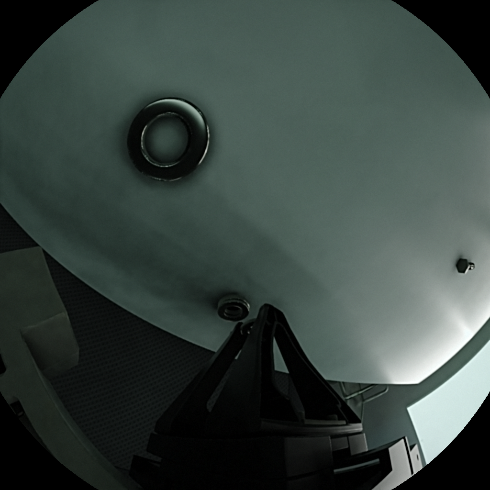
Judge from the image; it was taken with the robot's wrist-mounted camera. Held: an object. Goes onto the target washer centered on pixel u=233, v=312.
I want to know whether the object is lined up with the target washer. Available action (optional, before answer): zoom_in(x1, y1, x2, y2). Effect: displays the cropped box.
zoom_in(220, 250, 340, 370)
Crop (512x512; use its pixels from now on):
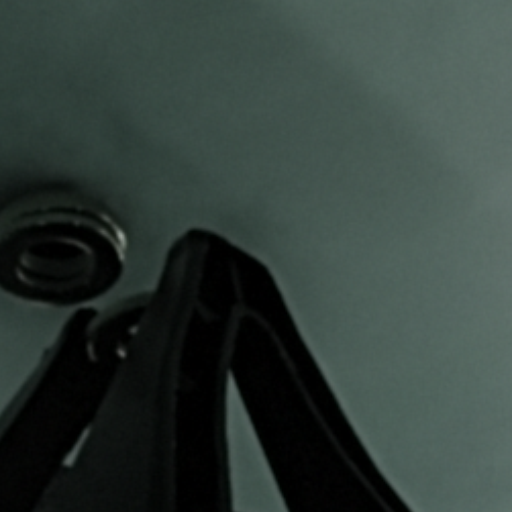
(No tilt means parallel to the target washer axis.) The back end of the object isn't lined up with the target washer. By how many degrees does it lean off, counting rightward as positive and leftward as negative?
+2°
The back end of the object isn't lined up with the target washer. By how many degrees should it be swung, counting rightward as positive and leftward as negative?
-2°
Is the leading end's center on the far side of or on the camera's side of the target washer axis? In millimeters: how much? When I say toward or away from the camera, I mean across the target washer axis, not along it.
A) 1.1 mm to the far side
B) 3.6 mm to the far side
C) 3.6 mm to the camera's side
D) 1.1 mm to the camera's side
D
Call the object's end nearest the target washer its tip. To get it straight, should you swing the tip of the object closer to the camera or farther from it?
farther
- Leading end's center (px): (158, 330)
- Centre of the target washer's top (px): (56, 267)
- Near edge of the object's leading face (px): (159, 289)
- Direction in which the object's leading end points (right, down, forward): [-0.09, -0.56, 0.82]
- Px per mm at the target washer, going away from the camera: 4.4
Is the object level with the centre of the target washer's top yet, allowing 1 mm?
No
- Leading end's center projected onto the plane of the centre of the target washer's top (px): (149, 256)
